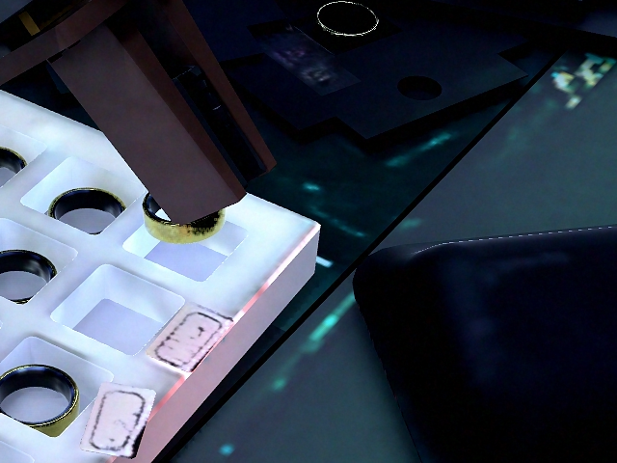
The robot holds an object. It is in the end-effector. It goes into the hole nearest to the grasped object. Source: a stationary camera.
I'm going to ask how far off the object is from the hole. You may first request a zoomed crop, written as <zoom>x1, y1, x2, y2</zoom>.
<zoom>50, 160, 280, 390</zoom>
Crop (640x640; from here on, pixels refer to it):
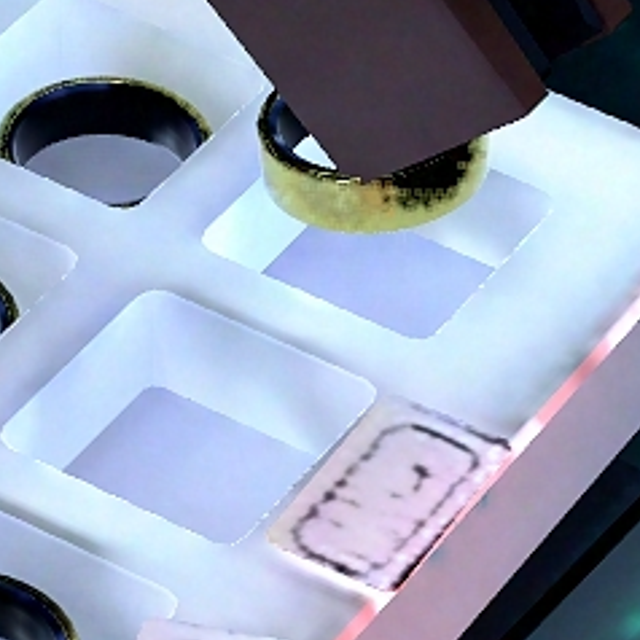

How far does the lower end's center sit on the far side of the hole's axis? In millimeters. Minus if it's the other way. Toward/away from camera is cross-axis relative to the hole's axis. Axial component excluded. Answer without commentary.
0

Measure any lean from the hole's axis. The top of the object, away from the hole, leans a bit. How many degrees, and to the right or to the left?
7.7° to the left

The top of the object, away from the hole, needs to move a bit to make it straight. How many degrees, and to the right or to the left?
7.7° to the right

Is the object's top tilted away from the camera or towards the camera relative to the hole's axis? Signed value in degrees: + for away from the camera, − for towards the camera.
4.1

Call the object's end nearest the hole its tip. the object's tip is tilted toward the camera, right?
yes

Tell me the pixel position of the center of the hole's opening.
x=380, y=220

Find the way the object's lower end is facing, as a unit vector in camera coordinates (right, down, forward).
[0.04, 0.81, 0.58]

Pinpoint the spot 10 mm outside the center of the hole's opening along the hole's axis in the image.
x=385, y=146

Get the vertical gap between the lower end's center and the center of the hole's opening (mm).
7 mm

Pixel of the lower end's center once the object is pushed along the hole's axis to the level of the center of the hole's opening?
x=373, y=223

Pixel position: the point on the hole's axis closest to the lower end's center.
x=383, y=167
